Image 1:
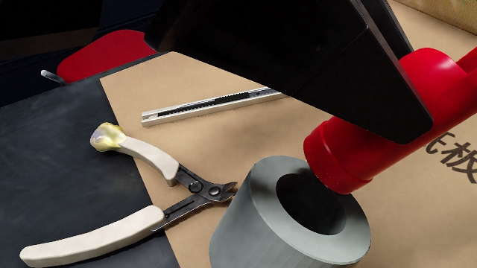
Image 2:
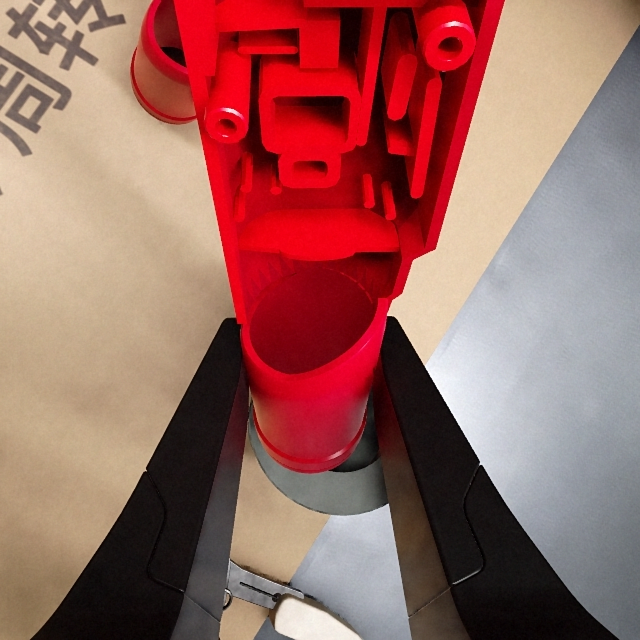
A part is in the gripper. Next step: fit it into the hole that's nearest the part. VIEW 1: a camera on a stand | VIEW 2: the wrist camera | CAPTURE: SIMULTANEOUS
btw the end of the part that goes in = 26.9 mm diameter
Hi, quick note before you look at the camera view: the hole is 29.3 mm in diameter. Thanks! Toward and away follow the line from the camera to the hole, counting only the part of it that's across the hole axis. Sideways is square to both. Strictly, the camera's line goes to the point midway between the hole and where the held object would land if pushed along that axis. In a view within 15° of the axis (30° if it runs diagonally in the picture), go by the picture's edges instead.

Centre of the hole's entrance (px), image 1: [311, 202]
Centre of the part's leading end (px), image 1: [328, 164]
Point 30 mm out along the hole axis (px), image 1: [357, 142]
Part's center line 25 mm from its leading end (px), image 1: [381, 125]
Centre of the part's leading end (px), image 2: [309, 422]
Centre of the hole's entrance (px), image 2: [341, 416]
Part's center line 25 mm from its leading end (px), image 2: [310, 378]
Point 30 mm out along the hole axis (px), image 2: [348, 398]
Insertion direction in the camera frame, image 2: [-0.01, 0.30, 0.95]
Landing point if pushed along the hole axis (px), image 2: [310, 428]
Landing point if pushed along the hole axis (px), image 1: [311, 186]
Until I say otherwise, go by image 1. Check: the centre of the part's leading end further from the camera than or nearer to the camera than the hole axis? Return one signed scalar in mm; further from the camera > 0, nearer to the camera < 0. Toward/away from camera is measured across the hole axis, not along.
8.6
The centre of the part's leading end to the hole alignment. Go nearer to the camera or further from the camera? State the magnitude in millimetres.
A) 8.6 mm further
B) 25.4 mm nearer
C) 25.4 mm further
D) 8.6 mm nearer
D
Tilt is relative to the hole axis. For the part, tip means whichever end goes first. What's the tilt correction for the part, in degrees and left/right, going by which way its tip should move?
15° right
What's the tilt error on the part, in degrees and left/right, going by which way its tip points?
15° left
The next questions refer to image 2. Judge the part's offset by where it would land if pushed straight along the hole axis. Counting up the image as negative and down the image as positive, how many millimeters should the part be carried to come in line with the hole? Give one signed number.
-3.2 mm
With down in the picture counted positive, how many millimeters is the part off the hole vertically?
3.2 mm
